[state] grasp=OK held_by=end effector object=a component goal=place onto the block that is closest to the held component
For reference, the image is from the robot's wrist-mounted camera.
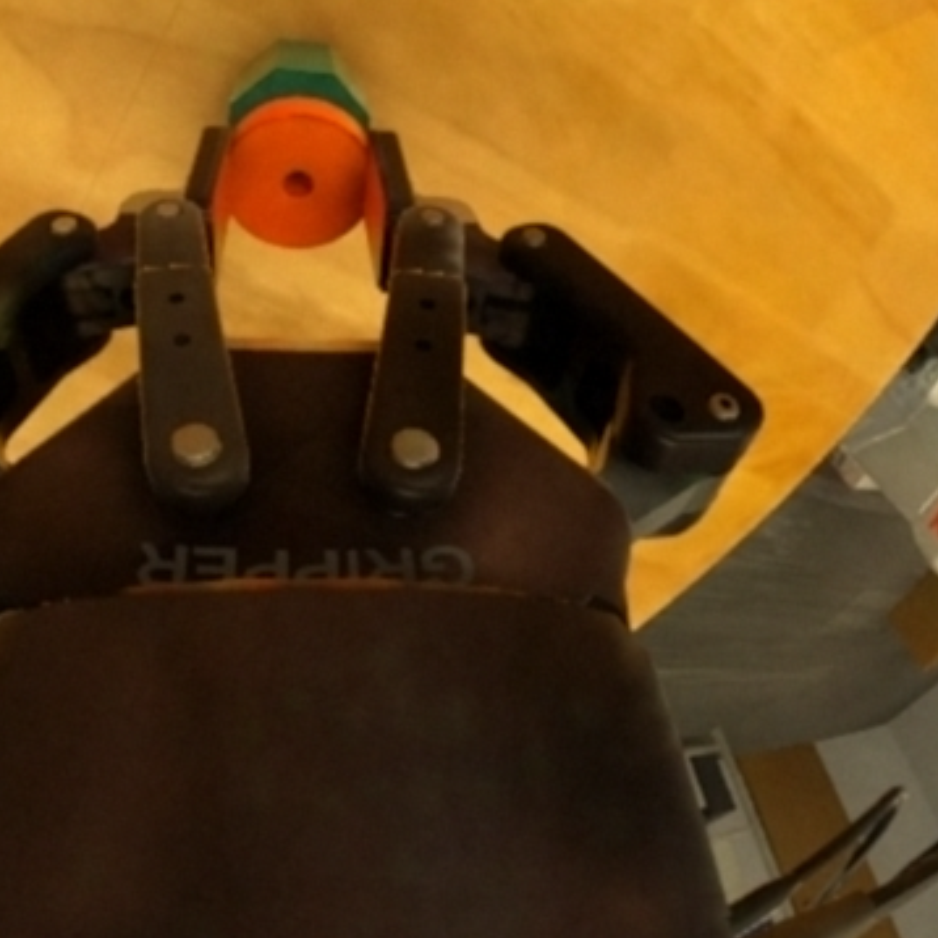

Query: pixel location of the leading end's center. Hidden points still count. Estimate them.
(298, 166)
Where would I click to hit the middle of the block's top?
(298, 139)
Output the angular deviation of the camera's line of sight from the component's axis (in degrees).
28°
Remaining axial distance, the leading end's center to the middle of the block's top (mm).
12.6 mm
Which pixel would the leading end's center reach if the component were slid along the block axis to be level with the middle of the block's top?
(298, 148)
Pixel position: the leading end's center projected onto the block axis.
(298, 156)
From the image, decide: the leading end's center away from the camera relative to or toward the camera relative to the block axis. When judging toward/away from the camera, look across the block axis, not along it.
away
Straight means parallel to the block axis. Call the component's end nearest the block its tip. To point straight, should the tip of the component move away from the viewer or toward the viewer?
away
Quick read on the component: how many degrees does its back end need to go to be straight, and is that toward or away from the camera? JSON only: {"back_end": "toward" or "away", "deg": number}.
{"back_end": "toward", "deg": 5}
